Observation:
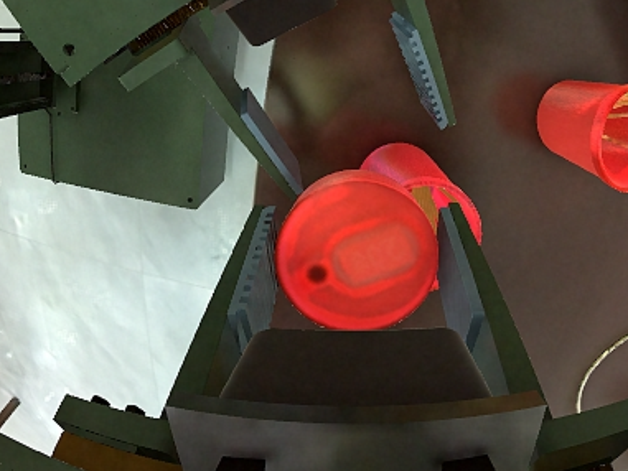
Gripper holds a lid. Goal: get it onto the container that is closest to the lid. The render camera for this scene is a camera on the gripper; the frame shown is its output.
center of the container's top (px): [423, 241]
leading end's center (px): [356, 241]
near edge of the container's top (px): [410, 183]
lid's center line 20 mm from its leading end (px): [356, 260]
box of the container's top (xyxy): [361, 182, 482, 292]
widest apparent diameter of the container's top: 123 px
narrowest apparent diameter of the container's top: 108 px
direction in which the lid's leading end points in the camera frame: [0.06, -0.11, 0.99]
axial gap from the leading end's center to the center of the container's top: 8.5 mm
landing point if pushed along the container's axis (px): [355, 231]
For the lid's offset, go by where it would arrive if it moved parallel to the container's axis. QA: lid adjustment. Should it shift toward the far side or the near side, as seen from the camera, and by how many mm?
Far side, 11.4 mm
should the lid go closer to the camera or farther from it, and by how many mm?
farther from the camera, 11.4 mm
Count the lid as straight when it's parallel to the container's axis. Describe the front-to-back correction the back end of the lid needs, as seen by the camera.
Leaning away from the camera
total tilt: 9°
